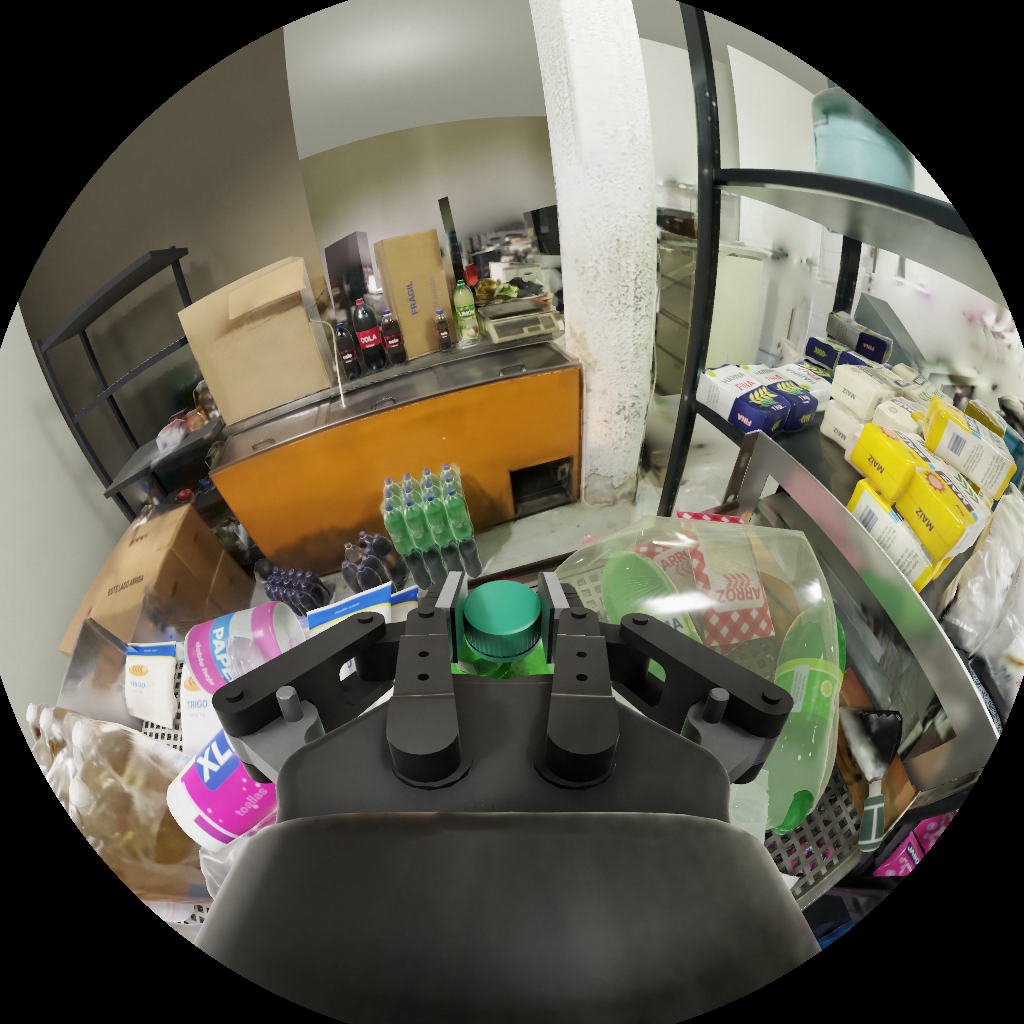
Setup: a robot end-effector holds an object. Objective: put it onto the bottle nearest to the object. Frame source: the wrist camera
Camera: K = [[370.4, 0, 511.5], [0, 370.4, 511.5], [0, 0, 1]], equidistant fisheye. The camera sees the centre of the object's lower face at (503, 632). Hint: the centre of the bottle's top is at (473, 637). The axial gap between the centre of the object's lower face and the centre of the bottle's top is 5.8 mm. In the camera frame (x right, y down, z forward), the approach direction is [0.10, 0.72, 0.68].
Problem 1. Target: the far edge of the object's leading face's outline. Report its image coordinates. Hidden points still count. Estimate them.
(492, 606)
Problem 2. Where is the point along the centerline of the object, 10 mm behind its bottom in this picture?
(502, 615)
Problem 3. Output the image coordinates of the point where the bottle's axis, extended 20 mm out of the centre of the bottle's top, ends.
(463, 613)
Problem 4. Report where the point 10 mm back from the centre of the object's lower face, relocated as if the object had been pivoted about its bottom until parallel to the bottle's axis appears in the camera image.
(500, 620)
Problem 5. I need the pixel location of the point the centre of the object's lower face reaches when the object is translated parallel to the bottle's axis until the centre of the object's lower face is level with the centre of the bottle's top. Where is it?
(504, 638)
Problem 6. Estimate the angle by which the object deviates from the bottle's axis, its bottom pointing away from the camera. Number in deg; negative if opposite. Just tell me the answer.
-10
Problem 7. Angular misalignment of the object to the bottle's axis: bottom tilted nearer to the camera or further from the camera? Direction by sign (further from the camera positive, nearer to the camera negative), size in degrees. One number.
-10
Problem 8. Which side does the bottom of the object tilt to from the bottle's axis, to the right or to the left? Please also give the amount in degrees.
Left, 9 deg
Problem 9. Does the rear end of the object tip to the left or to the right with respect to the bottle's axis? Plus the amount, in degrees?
Right, 9 deg
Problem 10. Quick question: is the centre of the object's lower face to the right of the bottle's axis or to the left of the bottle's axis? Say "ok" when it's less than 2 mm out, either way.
Right
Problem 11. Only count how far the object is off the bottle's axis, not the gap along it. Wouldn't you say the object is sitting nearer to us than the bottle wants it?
Yes
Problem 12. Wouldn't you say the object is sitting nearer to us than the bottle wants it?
Yes
